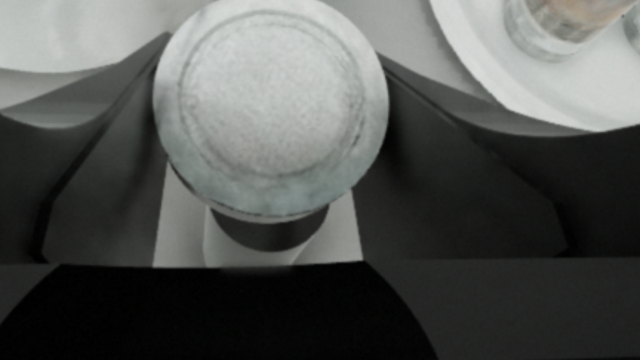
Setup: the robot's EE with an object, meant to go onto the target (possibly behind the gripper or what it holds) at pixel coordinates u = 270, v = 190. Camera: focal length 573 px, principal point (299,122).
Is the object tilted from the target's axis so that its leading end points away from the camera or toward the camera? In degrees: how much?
away, 9.7 degrees

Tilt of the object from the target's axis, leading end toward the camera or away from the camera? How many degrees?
away, 9.7 degrees

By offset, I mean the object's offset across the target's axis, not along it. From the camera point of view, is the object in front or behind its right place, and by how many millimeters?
In front, 13 mm

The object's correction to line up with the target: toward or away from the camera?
Away

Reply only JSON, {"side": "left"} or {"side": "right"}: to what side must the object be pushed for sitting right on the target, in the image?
{"side": "right"}

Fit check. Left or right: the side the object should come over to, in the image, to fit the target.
Right

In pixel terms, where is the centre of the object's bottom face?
(267,116)

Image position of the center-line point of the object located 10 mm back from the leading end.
(272,101)

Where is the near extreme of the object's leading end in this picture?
(231,217)

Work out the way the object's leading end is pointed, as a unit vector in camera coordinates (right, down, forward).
[-0.14, 0.25, 0.96]

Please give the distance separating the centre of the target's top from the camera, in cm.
18.8 cm

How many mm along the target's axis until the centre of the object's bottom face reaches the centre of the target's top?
79 mm

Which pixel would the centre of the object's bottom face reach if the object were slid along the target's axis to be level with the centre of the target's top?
(238,222)
